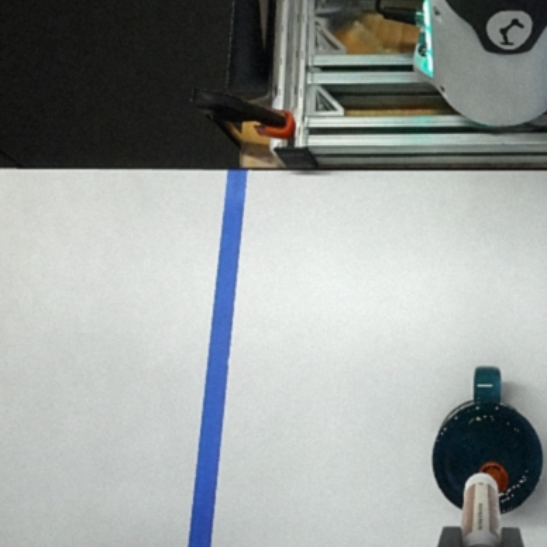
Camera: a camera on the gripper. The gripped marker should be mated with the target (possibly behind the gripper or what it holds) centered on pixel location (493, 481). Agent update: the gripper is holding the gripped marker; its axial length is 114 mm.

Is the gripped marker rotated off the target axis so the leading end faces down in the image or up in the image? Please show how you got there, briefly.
Leading end at (481, 489)
50 mm back along its center line: (481, 523)
If it were straight, that would be at (483, 513)
The difference has a component of 9.9 px down in the image
At about 2.43 px/mm, that's 9.9 / 2.43 = 4.1 mm
Its rear end leans asin(4.1 / 50) = 5° that way, so its leading end points up in the image
=> up
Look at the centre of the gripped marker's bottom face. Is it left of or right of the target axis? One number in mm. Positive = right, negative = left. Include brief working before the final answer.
Leading end at (481, 489), target at (493, 481)
Gap along the axis ≈ 10.1 mm
Pushed straight on, it lands at (480, 486)
Its miss has a component of 12.3 px left
Scale that way ≈ 1.75 px/mm
Offset = 12.3 / 1.75 = 7.0 mm
=> -7.0
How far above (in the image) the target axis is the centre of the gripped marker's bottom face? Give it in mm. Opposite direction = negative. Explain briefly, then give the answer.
Leading end at (481, 489), target at (493, 481)
Gap along the axis ≈ 10.1 mm
Pushed straight on, it lands at (480, 486)
Its miss has a component of 4.2 px down in the image
Scale that way ≈ 1.82 px/mm
Offset = 4.2 / 1.82 = 2.3 mm
=> -2.3
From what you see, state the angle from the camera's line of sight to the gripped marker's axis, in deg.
16°
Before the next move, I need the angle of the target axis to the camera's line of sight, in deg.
11°
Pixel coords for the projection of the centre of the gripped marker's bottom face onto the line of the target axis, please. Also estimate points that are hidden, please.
(494, 485)
